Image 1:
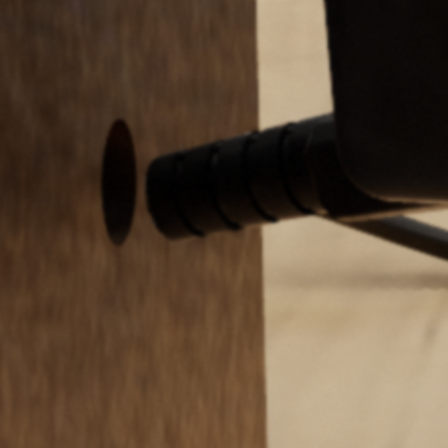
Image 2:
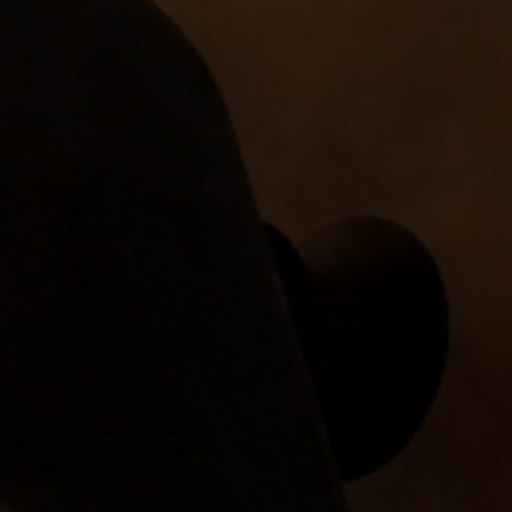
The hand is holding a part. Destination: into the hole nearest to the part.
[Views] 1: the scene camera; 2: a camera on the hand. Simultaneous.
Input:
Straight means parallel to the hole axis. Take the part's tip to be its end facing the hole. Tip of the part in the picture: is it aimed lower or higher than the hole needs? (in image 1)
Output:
lower
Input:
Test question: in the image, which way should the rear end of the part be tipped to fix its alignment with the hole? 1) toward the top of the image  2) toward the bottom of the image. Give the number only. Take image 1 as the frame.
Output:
2
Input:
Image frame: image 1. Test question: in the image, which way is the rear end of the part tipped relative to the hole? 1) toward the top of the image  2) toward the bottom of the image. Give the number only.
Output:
1
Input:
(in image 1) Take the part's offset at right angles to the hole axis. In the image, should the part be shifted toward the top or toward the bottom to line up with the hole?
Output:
Toward the top
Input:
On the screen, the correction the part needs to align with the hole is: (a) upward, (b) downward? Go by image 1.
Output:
(a) upward
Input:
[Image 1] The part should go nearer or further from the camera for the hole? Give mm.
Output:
Nearer, 2.3 mm.
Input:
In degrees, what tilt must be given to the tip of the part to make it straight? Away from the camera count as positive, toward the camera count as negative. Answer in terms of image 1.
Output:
-14°
